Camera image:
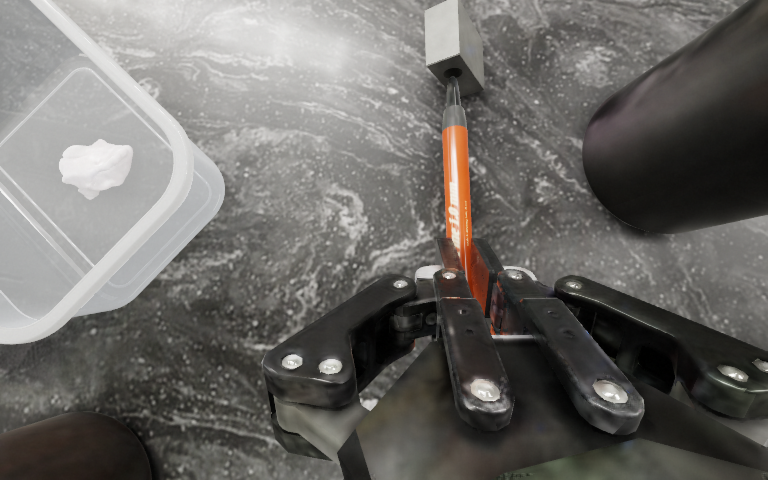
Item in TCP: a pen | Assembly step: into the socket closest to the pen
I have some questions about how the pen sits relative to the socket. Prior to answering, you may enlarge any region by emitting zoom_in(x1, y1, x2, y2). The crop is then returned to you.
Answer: zoom_in(400, 40, 500, 140)
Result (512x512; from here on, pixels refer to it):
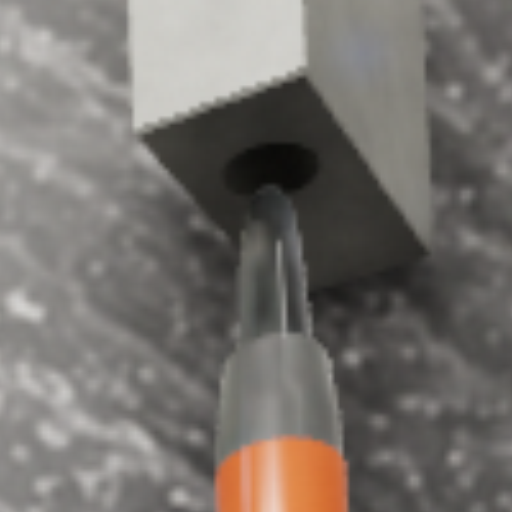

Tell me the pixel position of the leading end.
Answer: (268, 190)

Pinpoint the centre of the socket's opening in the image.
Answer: (270, 171)

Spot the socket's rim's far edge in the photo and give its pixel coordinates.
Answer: (271, 197)

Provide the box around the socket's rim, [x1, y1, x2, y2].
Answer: [221, 142, 320, 197]

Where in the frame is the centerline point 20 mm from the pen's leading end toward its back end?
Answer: (274, 342)

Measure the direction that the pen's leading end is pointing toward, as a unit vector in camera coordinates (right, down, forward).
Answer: [0.02, -0.96, 0.27]

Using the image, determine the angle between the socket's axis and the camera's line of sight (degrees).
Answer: 59.9

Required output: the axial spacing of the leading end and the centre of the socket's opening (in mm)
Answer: 2

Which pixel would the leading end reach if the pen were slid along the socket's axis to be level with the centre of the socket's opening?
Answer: (267, 174)

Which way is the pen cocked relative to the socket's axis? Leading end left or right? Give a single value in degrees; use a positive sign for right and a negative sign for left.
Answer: -0.4

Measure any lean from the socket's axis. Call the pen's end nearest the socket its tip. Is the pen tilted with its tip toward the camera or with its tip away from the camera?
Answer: It's tilted 10.9° with its tip away from the camera.
